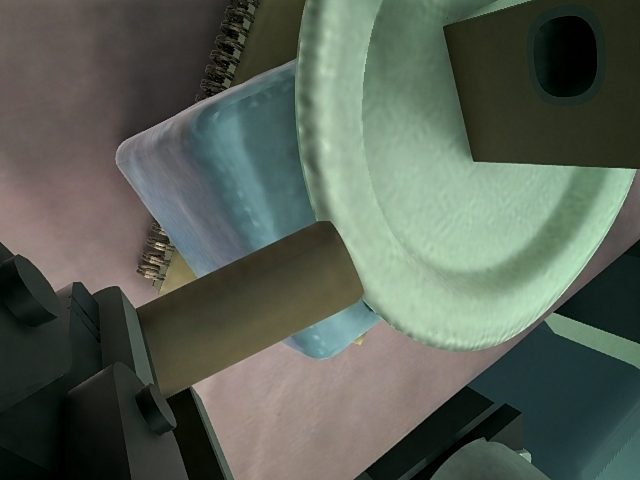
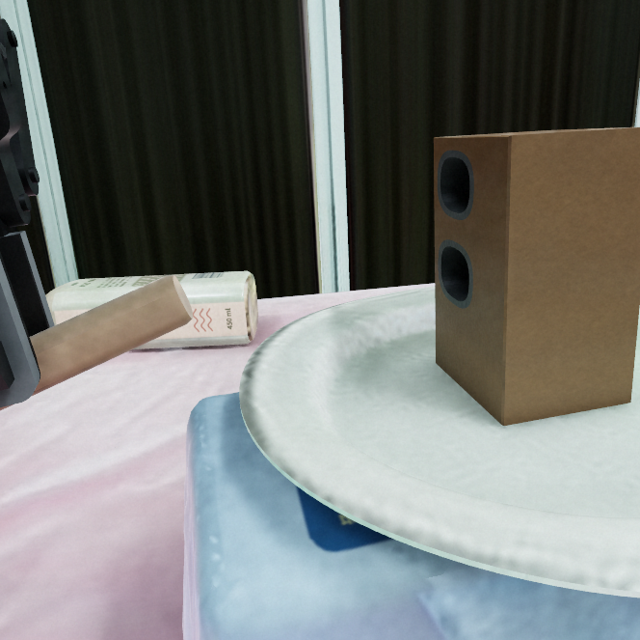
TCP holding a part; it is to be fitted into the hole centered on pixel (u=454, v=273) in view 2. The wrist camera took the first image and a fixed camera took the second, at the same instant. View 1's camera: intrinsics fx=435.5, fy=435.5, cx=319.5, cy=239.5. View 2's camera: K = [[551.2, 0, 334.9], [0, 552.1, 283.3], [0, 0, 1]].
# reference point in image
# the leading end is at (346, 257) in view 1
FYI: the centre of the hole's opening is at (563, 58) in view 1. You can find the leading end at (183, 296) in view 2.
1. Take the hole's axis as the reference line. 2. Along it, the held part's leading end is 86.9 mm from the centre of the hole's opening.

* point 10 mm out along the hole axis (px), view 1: (542, 71)
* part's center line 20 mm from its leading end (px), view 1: (255, 302)
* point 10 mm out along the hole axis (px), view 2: (426, 276)
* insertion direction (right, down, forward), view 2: [0.97, -0.11, 0.21]
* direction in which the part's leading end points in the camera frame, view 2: [0.90, -0.42, 0.13]
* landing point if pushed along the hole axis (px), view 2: (468, 264)
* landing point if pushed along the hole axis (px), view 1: (587, 92)
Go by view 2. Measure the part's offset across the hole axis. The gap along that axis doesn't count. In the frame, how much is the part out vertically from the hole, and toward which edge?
2.5 mm, toward the top edge
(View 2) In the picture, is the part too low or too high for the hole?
It's too high in the picture.
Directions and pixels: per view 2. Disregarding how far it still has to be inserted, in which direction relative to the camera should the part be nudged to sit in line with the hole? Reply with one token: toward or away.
away
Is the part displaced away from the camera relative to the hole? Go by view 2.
No
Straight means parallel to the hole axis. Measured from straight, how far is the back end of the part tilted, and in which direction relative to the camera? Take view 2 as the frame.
4°, away from the camera
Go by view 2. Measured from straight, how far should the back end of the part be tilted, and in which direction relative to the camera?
4°, toward the camera
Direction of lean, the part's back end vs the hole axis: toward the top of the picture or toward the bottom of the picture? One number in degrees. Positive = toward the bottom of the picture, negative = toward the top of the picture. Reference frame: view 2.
18
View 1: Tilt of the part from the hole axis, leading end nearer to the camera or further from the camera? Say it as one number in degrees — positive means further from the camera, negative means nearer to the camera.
-18
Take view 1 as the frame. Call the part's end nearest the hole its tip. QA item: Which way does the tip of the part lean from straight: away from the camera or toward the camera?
The tip leans 18° toward the camera.
